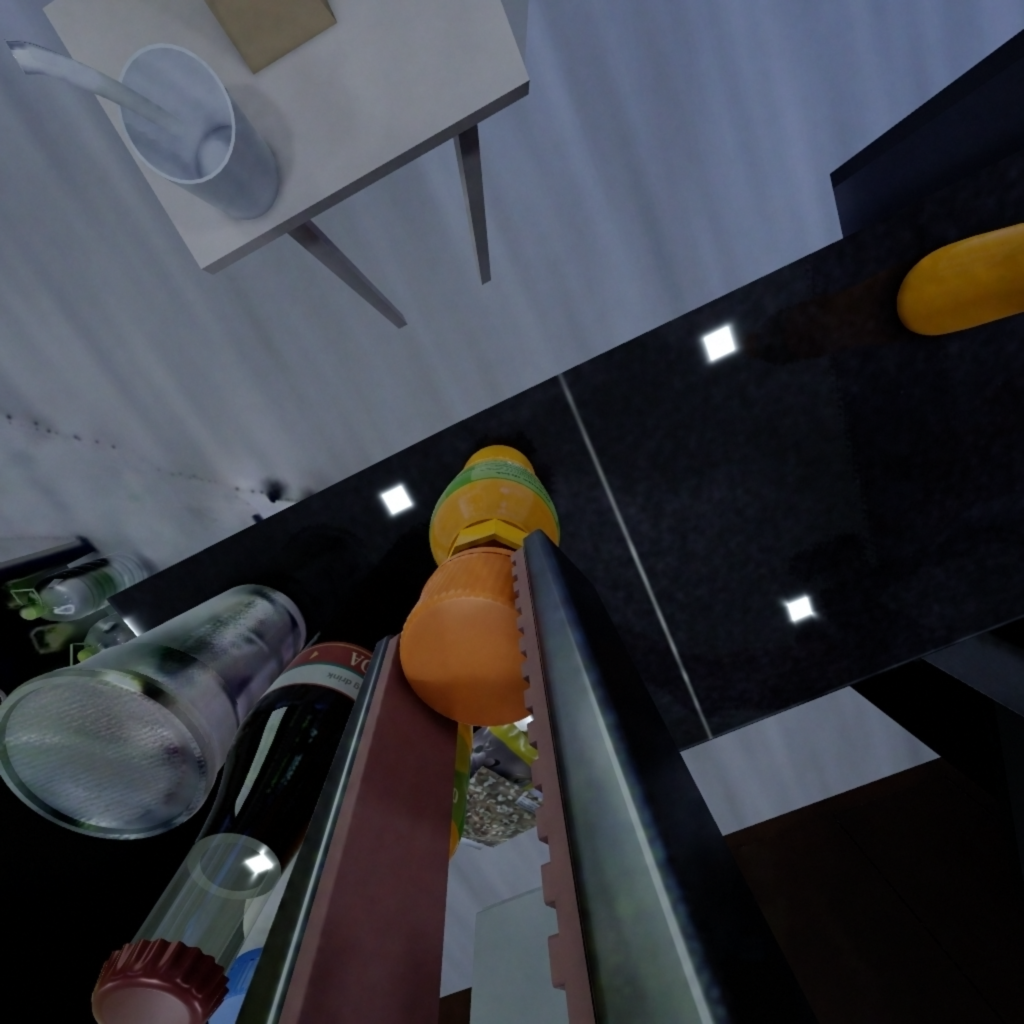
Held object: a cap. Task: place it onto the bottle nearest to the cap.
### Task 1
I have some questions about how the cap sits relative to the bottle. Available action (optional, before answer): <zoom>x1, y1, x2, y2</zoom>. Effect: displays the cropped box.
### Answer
<zoom>330, 470, 590, 730</zoom>
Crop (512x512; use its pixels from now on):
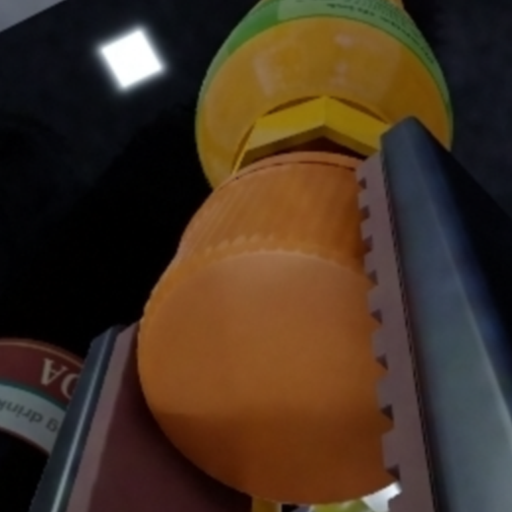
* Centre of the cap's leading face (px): [320, 281]
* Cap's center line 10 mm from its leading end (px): [303, 335]
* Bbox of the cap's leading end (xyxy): [185, 151, 461, 398]
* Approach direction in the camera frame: [-0.02, -0.25, 0.97]
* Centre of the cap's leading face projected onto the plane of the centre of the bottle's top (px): [322, 236]
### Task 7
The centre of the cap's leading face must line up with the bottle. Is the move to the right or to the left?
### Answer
Left
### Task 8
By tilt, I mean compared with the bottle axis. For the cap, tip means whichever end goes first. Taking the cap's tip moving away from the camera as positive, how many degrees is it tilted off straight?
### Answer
-3°
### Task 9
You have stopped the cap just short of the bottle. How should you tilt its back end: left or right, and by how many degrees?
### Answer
Right, 8°
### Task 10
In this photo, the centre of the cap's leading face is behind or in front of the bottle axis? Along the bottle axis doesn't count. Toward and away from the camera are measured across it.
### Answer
Behind
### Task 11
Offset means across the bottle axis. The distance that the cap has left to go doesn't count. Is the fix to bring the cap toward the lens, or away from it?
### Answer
Toward the lens, 2 mm.
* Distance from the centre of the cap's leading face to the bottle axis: 2 mm
